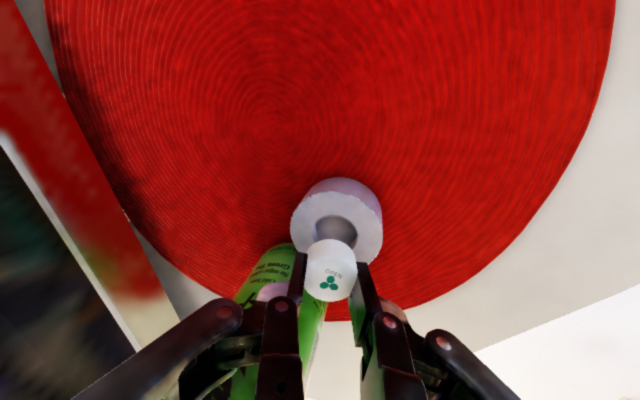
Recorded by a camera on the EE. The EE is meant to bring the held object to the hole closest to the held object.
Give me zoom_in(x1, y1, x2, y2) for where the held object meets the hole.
zoom_in(280, 200, 390, 310)
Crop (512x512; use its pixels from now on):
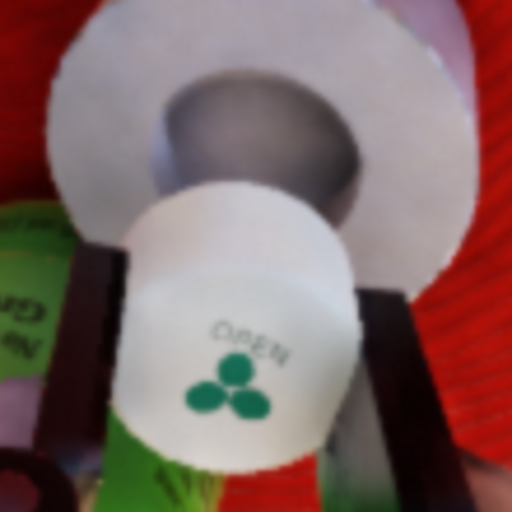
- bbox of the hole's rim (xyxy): [147, 69, 361, 255]
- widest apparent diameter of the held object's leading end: 238 px
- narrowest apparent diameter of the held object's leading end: 198 px
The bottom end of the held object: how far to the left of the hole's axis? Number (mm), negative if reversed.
-2
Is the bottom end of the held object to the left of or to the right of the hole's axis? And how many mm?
right, 2 mm
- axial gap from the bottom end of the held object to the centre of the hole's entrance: 23 mm
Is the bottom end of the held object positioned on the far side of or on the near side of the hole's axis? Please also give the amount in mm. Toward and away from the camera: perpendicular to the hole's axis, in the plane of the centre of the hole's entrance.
far side, 3 mm
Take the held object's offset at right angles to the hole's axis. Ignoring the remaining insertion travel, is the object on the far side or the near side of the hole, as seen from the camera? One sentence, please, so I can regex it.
It is on the far side.
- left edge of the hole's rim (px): (149, 133)
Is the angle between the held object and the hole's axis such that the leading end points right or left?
left
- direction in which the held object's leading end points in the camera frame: [0.02, -0.36, 0.93]
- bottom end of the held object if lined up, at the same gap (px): (223, 261)
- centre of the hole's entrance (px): (252, 165)
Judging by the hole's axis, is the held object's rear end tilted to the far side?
no
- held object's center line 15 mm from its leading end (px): (232, 361)
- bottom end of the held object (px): (230, 281)
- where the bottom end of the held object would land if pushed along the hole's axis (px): (258, 183)
